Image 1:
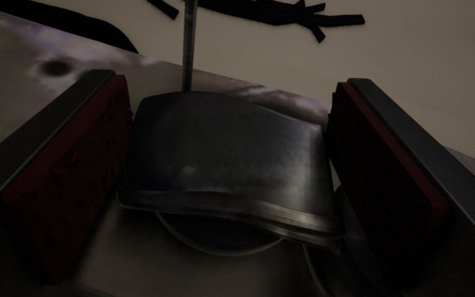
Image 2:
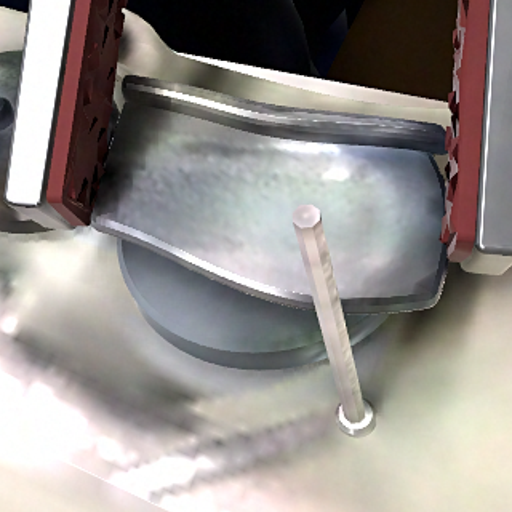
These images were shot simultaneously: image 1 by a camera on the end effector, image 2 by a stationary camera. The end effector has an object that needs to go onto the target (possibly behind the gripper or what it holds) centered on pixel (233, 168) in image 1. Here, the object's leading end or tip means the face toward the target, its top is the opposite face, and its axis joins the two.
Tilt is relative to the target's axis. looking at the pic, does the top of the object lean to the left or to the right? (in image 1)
left
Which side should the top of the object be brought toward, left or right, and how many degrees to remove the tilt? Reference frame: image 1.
Right, 5°
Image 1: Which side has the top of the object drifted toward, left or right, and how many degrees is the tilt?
Left, 5°
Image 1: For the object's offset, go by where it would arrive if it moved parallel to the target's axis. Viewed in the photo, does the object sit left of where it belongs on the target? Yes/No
Yes
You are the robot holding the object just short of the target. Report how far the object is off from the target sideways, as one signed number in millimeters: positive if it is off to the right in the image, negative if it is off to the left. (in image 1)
-0.7 mm
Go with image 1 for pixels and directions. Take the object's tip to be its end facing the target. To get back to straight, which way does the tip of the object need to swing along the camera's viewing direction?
Toward the camera
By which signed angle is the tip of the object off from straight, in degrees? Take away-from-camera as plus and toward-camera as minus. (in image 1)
+9°
